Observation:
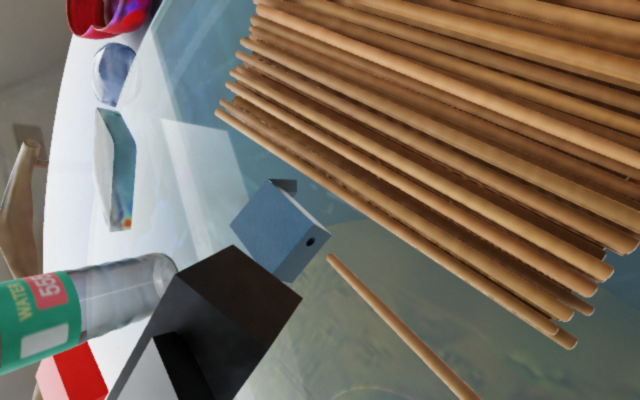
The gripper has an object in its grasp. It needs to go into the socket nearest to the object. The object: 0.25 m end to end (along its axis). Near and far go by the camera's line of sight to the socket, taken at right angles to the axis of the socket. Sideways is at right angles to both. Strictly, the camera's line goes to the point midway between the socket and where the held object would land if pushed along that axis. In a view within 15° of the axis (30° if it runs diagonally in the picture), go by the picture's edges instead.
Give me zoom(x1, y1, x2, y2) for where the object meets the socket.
zoom(270, 220, 370, 320)
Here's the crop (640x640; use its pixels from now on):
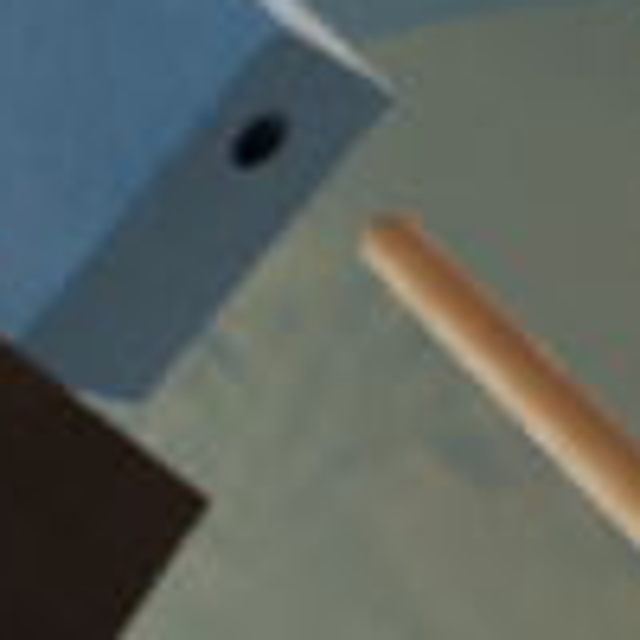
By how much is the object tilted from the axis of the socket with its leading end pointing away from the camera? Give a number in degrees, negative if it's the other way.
-6
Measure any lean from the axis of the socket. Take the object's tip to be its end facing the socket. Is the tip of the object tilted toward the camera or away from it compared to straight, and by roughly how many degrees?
Toward the camera, 6°
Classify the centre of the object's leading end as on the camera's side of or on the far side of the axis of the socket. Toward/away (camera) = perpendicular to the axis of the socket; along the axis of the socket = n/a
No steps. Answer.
Far side
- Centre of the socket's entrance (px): (261,139)
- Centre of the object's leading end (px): (377,229)
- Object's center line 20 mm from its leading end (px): (532,386)
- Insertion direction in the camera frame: [-0.61, -0.51, 0.60]
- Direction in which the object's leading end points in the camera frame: [-0.64, -0.57, 0.51]
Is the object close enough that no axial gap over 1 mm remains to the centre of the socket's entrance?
No
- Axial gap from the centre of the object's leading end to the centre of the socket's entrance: 13.8 mm
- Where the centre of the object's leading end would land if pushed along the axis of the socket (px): (286,138)
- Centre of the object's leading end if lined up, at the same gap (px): (352,232)
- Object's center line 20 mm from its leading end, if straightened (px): (526,379)
